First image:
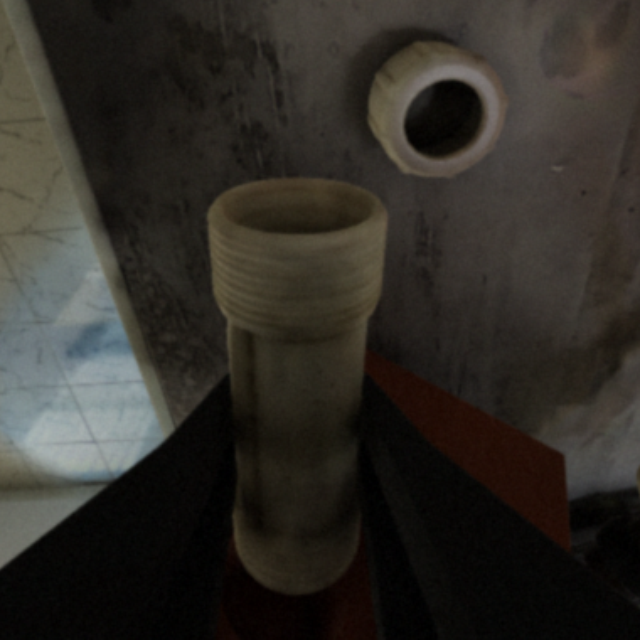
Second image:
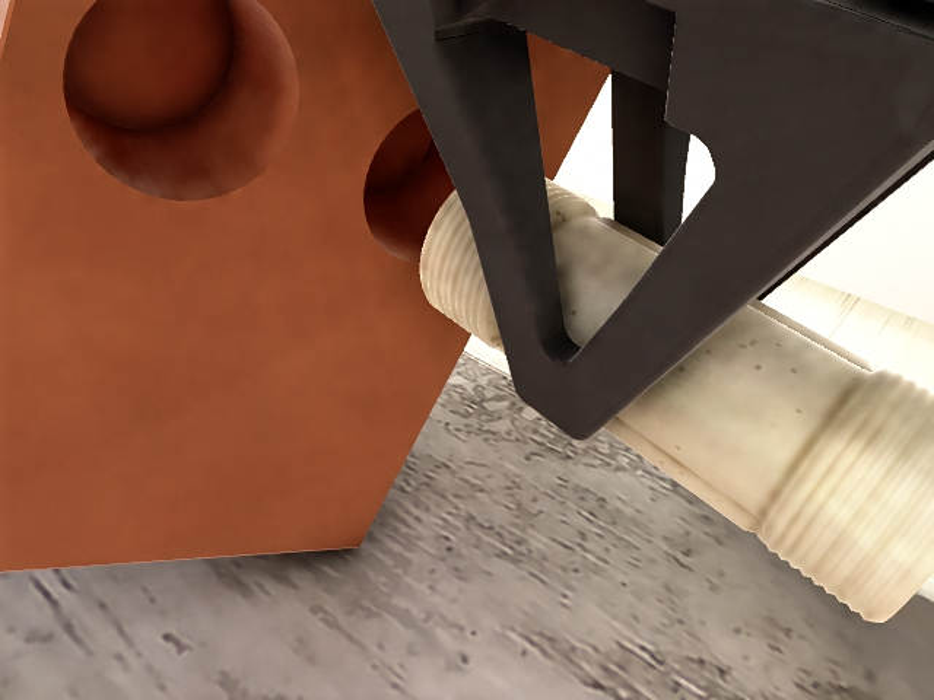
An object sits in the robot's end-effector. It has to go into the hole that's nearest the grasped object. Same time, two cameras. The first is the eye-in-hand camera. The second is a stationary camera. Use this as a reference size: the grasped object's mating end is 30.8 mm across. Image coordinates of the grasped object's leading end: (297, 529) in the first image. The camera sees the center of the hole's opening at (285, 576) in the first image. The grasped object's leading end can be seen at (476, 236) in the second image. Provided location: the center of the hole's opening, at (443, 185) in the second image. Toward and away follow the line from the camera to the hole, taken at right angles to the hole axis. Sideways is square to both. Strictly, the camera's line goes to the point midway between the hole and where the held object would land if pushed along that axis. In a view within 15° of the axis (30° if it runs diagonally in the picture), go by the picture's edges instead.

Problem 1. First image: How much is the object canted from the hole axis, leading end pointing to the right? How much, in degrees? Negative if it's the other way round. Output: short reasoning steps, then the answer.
Leading end at (297, 529)
50 mm back along its center line: (297, 371)
If it were straight, that would be at (359, 393)
The difference has a component of 65.5 px to the left
At about 5.04 px/mm, that's 65.5 / 5.04 = 13.0 mm
Its back end leans asin(13.0 / 50) = 15° that way, so its leading end points to the right
=> 15

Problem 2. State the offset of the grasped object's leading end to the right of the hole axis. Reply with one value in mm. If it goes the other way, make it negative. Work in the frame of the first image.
-2.4

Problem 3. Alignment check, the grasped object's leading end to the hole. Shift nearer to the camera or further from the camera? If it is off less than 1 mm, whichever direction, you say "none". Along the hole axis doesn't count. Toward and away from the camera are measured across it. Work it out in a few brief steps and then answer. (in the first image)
The first image: leading end at (297, 529), hole at (285, 576)
The second image: leading end at (476, 236), hole at (443, 185)
Let g be the gap along the axis, d the offset away from the first image's camera, and s the offset to the right in the first image
s ≈ -2.4 mm
In the first image it looks 9.5 mm out along the axis: 0.45 g + 0.89 d + 0.02 s = 9.5
In the second image it looks 10.6 mm out along the axis: 0.63 g + 0.21 d - 0.75 s = 10.6
Solving: g = 12.5 mm, d = 4.4 mm
=> nearer
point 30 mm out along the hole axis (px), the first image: (317, 510)
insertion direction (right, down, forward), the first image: [-0.26, 0.84, 0.47]
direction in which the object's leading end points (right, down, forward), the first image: [-0.01, 0.91, 0.41]
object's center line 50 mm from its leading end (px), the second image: (705, 382)
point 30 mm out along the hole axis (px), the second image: (532, 255)
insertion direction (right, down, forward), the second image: [-0.52, -0.54, 0.66]
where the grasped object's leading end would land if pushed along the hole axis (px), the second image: (443, 208)
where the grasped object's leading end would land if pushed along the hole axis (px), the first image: (285, 554)

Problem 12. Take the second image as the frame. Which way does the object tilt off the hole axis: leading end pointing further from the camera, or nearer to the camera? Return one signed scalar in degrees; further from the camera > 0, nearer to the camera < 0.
-14
